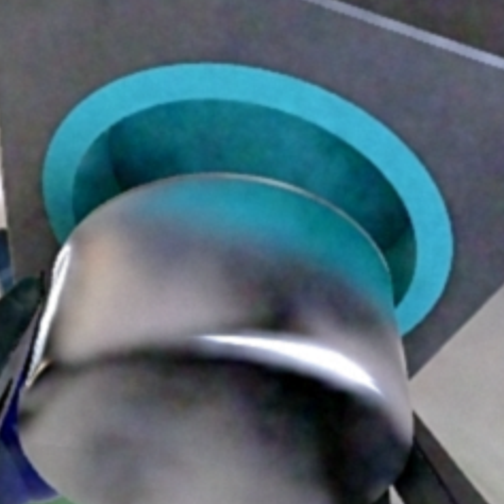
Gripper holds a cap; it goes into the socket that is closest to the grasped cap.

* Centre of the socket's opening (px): (237, 251)
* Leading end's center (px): (222, 307)
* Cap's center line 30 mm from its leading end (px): (215, 429)
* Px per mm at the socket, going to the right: 4.7
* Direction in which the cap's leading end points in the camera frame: [0.03, -0.70, 0.71]
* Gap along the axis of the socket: 10 mm
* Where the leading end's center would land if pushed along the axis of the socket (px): (232, 274)
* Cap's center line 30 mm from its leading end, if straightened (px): (183, 434)
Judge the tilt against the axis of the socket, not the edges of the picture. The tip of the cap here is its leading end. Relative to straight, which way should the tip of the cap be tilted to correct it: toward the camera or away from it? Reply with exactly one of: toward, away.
toward
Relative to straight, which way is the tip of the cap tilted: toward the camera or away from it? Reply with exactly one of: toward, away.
away
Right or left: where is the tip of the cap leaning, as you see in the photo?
left
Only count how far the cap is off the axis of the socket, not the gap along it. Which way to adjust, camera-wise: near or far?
Near.
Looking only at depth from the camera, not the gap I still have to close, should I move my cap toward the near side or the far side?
Toward the near side.
